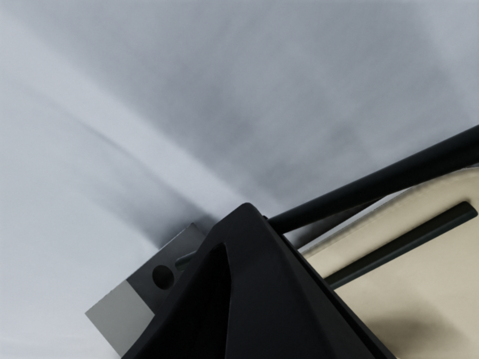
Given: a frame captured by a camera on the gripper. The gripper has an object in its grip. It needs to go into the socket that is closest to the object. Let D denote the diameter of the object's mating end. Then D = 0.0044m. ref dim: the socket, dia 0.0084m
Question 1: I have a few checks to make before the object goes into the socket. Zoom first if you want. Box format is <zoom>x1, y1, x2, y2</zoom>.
<zoom>130, 220, 230, 320</zoom>
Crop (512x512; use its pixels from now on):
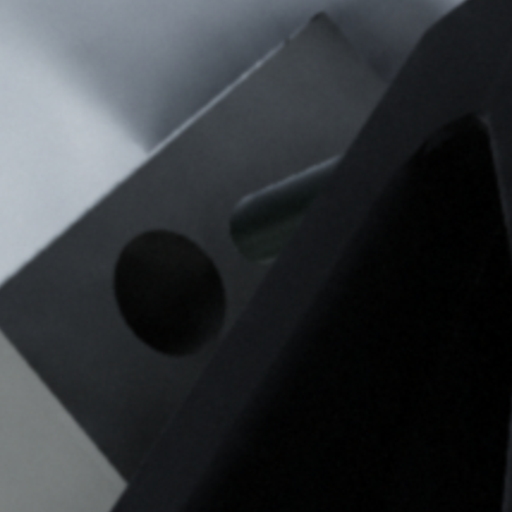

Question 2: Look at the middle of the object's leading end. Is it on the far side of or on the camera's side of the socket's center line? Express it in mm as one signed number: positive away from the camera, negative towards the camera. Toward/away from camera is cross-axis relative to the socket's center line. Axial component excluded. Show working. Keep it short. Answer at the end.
Leading end at (251, 231), socket at (171, 291)
Gap along the axis ≈ 4.9 mm
Pushed straight in, it lands at (206, 265)
Its miss has a component of 43.9 px away from the camera
Scale that way ≈ 12.1 px/mm
Offset = 43.9 / 12.1 = 3.6 mm
Final answer: 3.6

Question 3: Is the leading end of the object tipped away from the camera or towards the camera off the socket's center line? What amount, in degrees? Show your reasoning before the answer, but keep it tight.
Leading end at (251, 231)
10 mm back along its center line: (341, 195)
If it were straight, that would be at (348, 158)
The difference has a component of 22.2 px towards the camera
At about 10.94 px/mm, that's 22.2 / 10.94 = 2.0 mm
Its rear end leans asin(2.0 / 10) = 12° that way, so its leading end points away from the camera
Final answer: 12° away
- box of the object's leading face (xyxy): [222, 198, 279, 265]
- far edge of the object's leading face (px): (274, 215)
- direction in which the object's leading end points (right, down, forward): [-0.68, 0.41, 0.60]
